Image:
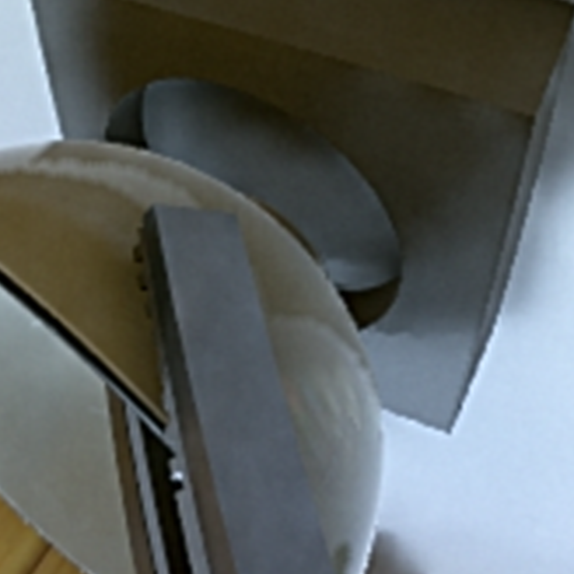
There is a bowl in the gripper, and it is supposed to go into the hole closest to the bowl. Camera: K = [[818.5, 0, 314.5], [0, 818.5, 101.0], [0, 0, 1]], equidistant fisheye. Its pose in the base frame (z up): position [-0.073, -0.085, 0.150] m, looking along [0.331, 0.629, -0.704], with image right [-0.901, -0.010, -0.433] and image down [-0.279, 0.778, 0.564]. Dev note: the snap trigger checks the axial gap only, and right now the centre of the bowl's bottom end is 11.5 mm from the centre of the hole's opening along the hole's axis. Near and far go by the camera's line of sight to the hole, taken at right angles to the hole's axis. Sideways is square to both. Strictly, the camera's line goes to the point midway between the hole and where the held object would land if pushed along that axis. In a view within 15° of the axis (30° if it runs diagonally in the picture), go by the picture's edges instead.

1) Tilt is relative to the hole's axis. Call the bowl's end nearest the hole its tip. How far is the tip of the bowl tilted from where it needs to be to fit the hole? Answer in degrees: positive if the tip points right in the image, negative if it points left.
+8°

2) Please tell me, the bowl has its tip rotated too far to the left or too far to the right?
Too far to the right.

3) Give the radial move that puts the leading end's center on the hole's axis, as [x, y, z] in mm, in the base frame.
[10.0, 1.9, 0.0]

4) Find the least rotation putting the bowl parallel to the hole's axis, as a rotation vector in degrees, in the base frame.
[-4, -7, 0]

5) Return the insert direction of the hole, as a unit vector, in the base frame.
[0.00, 0.00, -1.00]

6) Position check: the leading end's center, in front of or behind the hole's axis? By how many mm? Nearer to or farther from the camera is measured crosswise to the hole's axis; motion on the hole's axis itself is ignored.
In front, 6 mm

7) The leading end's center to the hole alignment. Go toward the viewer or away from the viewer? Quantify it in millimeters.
Away, 6 mm

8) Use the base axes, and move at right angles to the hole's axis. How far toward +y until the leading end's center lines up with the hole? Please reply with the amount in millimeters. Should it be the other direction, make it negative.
2

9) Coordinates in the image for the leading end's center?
(256, 266)

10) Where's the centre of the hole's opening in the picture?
(242, 222)

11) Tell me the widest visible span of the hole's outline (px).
340 px

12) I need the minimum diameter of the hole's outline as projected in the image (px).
198 px

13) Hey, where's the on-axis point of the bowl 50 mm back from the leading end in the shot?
(99, 421)

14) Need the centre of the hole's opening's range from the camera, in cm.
19.0 cm

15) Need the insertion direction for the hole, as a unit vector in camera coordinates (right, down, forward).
[0.43, -0.56, 0.70]

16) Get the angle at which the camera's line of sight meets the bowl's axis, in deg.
56°

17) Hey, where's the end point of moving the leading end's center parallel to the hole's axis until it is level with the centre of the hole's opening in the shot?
(280, 231)

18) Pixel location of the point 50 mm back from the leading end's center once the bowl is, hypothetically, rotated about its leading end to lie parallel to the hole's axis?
(128, 447)
